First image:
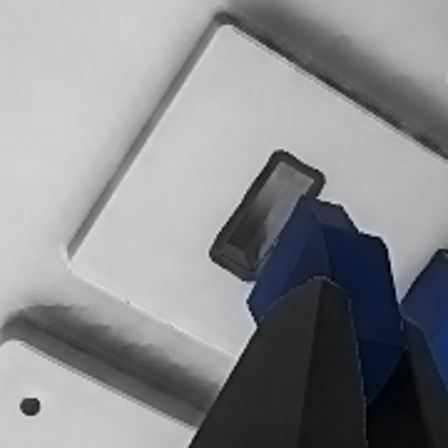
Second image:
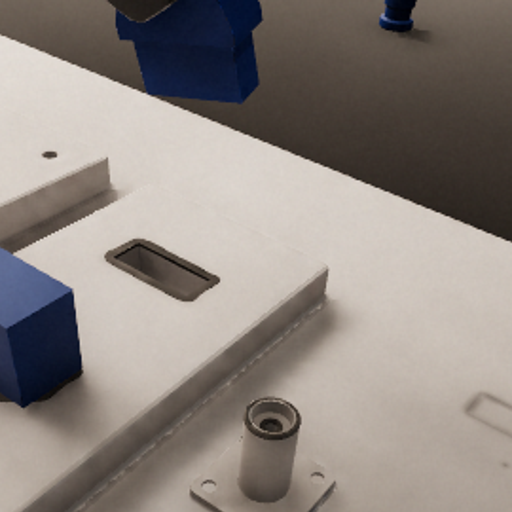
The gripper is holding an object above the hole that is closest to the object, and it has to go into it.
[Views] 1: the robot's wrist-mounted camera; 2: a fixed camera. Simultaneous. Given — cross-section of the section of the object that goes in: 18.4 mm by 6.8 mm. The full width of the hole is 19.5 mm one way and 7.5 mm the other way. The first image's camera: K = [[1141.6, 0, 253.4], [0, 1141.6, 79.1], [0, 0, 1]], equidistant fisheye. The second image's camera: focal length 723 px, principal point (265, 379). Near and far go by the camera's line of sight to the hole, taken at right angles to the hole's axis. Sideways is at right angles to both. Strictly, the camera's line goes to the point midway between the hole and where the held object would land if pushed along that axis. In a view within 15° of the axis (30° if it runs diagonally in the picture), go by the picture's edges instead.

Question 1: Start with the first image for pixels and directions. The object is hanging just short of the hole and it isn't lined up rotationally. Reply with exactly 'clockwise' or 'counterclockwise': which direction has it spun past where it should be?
counterclockwise

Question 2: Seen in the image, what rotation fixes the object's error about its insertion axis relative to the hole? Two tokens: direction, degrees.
clockwise 11

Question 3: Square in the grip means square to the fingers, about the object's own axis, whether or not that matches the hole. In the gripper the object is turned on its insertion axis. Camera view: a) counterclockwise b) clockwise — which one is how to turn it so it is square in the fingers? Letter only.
b

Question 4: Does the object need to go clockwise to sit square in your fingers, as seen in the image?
Yes

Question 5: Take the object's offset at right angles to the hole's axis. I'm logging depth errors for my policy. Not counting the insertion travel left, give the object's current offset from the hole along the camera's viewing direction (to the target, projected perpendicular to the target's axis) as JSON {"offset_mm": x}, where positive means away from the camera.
{"offset_mm": -7.7}

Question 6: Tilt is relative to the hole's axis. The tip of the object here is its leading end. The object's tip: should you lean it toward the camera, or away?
away
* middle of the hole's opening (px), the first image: (267, 217)
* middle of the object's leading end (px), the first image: (293, 255)
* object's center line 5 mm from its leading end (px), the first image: (304, 275)
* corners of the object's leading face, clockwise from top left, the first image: (301, 194), (343, 206), (286, 312), (245, 302)
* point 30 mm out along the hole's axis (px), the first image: (307, 285)
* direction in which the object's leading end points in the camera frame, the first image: [-0.26, -0.41, 0.87]
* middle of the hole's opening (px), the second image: (161, 268)
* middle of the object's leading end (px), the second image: (202, 89)
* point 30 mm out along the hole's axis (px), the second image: (158, 122)
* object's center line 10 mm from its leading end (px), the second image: (190, 28)
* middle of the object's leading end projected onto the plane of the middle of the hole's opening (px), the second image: (198, 262)
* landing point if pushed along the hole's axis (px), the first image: (248, 179)

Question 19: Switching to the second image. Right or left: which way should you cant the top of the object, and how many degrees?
Right, 13 degrees

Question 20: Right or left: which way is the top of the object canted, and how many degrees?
Left, 13 degrees

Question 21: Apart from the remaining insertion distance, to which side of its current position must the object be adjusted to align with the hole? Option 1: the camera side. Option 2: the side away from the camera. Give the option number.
1

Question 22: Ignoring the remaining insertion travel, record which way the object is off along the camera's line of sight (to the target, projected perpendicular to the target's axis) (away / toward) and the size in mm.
Away, 2.2 mm
